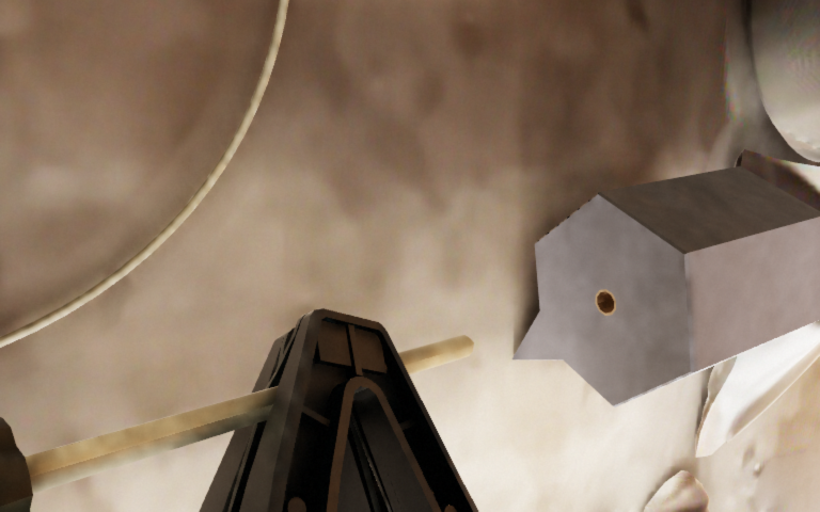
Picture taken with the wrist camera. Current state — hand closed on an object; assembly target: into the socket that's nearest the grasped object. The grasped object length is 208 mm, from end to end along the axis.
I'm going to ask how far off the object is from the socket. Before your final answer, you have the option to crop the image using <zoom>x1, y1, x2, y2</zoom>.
<zoom>350, 132, 730, 512</zoom>
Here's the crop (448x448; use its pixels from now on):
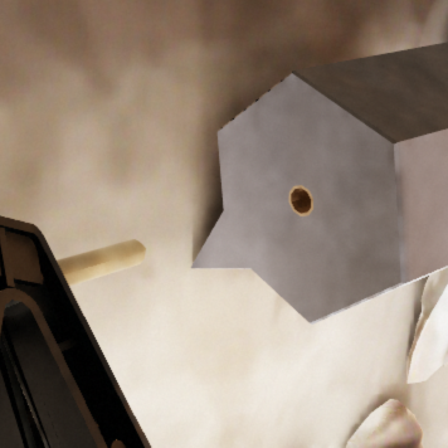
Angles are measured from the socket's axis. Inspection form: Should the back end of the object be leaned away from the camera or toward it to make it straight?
The back end should be leaned 15° away from the camera.
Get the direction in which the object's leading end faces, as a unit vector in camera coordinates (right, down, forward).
[0.65, -0.09, 0.75]
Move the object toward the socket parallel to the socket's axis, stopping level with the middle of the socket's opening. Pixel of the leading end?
x=317, y=196
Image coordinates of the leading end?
x=146, y=248
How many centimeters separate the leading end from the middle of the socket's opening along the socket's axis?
3.9 cm
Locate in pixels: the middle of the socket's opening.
x=301, y=200
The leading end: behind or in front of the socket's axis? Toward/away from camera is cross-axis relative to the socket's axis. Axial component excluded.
in front
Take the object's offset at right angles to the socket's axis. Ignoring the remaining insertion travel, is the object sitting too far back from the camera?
No.
